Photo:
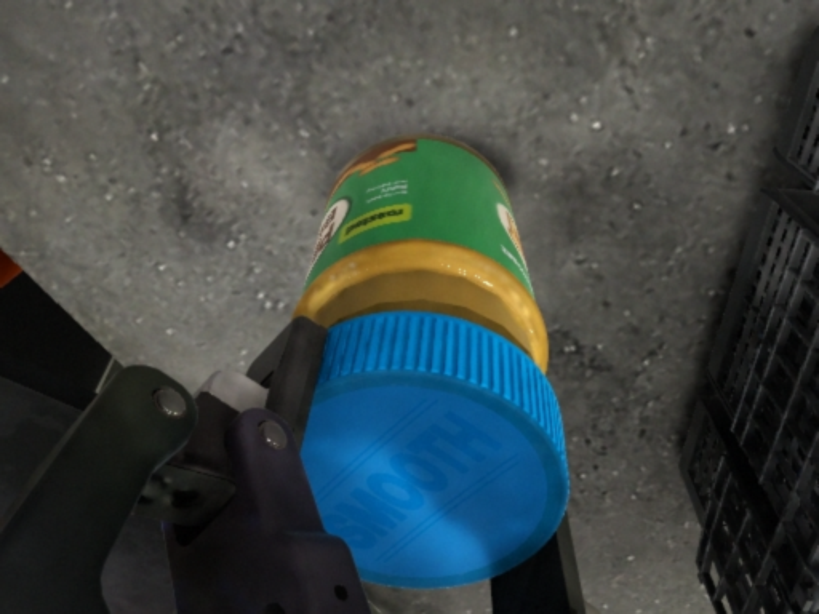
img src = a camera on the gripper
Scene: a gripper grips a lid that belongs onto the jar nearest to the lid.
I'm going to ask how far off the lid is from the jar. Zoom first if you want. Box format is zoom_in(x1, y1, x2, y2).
zoom_in(170, 104, 680, 614)
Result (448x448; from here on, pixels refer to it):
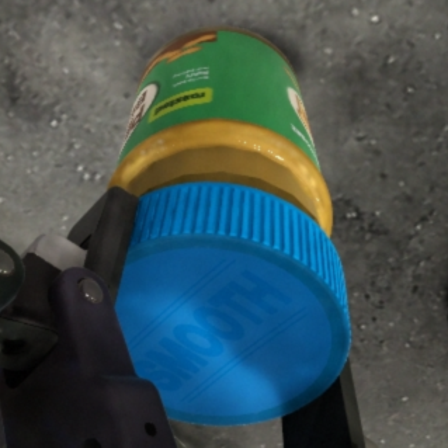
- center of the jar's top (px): (216, 270)
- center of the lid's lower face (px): (214, 285)
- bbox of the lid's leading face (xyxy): [90, 181, 342, 368]
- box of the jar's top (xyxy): [104, 171, 330, 352]
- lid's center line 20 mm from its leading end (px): (209, 339)
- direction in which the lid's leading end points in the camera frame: [0.08, -0.56, 0.82]
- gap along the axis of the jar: 7 mm
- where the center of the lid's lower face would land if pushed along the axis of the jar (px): (215, 269)
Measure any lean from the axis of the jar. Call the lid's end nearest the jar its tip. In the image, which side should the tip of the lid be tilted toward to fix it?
Left
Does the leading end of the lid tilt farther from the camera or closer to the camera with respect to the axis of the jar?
closer
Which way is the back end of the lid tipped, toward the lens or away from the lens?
Away from the lens
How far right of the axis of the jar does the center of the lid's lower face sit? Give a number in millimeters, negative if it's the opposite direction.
0
